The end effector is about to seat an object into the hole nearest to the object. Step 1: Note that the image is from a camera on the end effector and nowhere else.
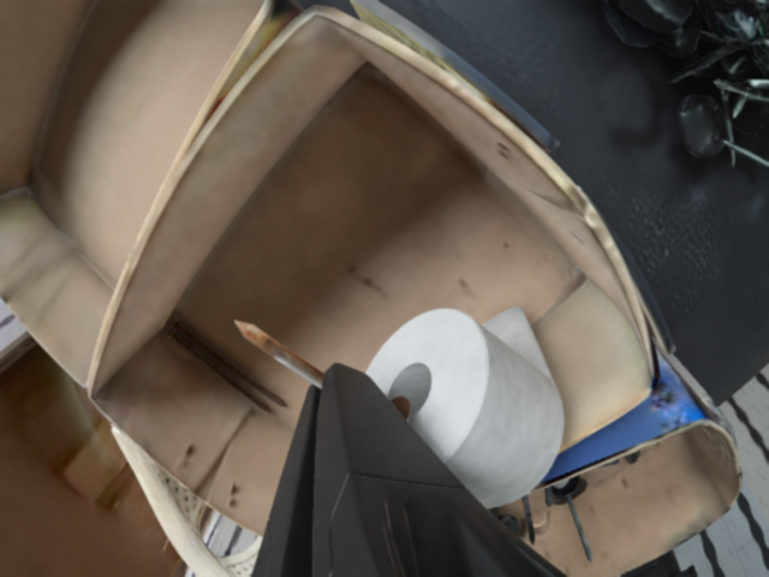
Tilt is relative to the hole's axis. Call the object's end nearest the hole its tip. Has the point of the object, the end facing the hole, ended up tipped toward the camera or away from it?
Toward the camera
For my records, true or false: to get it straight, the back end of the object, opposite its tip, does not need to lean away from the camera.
True
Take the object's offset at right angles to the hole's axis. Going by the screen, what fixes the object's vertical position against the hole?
Bring it higher
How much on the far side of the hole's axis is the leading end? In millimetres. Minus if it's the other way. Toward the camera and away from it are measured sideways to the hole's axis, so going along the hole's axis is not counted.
-4.5
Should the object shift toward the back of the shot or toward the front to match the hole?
Toward the back
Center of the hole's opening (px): [408, 391]
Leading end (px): [393, 425]
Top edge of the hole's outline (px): [421, 362]
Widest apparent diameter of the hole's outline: 63 px
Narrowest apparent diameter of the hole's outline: 38 px
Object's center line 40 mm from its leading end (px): [253, 334]
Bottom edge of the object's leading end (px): [377, 450]
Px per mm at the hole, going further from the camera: 2.3
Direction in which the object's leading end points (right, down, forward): [0.77, 0.59, 0.24]
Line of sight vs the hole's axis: 53 degrees
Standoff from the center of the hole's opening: 2.9 mm
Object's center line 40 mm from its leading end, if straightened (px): [246, 355]
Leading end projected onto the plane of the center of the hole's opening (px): [401, 428]
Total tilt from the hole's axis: 12 degrees
